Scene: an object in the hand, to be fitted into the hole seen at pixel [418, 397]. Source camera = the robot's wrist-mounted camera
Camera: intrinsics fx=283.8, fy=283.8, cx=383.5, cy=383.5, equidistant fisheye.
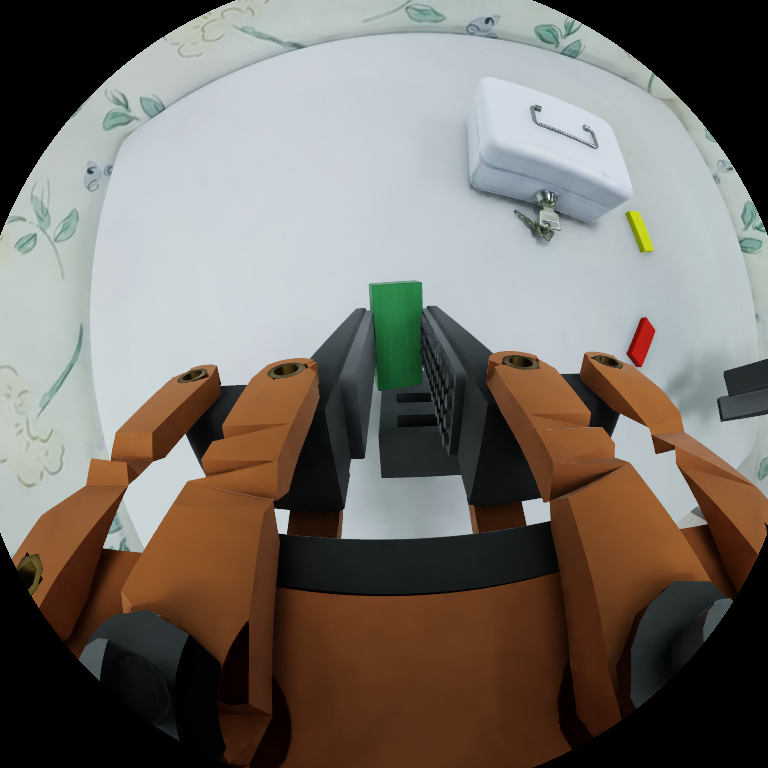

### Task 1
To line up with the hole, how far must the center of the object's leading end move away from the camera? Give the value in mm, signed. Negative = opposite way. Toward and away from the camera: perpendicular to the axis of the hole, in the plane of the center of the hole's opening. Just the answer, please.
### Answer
+4.0
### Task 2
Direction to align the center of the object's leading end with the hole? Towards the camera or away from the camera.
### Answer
Away
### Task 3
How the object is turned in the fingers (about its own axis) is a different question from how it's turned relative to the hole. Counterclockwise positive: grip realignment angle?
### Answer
-14°
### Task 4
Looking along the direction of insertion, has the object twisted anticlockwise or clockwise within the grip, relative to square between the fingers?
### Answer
anticlockwise
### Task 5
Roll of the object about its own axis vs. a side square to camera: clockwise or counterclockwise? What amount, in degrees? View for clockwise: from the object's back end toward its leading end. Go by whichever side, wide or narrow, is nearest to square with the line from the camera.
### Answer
Counterclockwise, 15°
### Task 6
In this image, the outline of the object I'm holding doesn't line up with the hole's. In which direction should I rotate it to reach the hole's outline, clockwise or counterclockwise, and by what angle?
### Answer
Clockwise, 15°.
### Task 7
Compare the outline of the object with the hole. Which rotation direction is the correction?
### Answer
Clockwise
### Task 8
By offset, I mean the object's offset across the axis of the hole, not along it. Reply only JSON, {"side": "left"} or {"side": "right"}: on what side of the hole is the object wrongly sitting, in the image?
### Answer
{"side": "left"}
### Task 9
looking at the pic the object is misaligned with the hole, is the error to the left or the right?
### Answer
to the left
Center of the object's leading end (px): [398, 384]
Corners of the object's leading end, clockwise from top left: [374, 383], [416, 377], [422, 384], [378, 391]
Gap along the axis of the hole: 8.9 mm
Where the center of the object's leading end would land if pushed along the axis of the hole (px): [399, 402]
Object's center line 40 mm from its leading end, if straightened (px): [396, 288]
